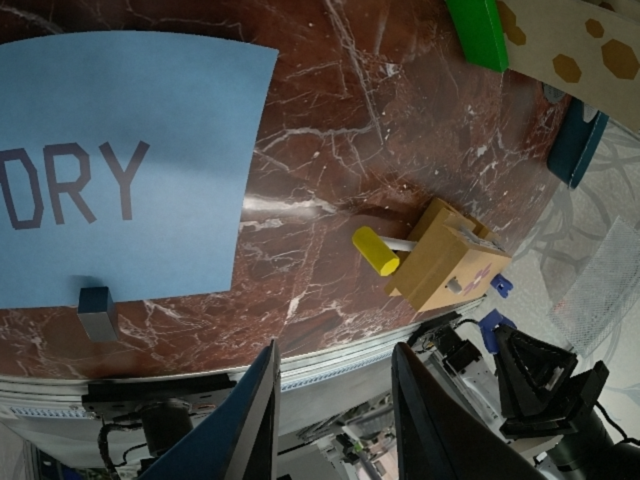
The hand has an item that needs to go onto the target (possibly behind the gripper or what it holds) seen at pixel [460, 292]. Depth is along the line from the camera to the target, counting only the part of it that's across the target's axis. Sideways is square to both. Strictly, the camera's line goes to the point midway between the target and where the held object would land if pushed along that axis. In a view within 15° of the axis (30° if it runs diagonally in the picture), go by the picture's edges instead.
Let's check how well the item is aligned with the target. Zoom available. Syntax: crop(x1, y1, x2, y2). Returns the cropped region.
crop(440, 250, 540, 350)
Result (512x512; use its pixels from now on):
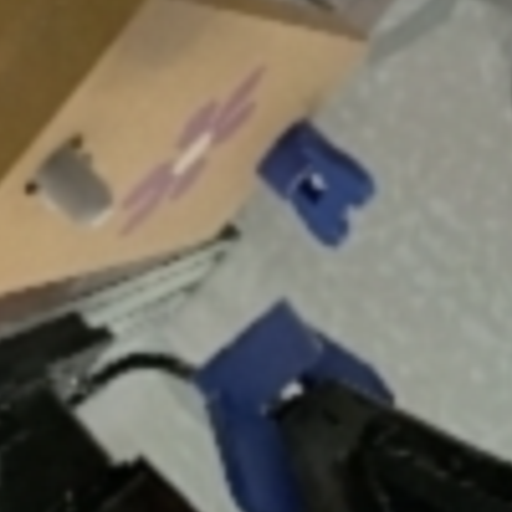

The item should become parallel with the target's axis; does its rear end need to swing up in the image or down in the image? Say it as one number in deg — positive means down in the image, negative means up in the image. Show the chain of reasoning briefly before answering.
Leading end at [235, 336]
10 mm back along its center line: [269, 381]
If it were straight, that would be at [273, 377]
The difference has a component of 5.3 px down in the image
At about 5.93 px/mm, that's 5.3 / 5.93 = 0.9 mm
Its rear end leans asin(0.9 / 10) = 5° that way, so its leading end points up in the image
Answer: -5

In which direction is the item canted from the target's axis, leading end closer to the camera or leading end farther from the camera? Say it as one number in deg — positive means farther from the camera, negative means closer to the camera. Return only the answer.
-7
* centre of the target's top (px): [103, 217]
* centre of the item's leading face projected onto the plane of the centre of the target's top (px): [116, 208]
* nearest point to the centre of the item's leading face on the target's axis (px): [222, 347]
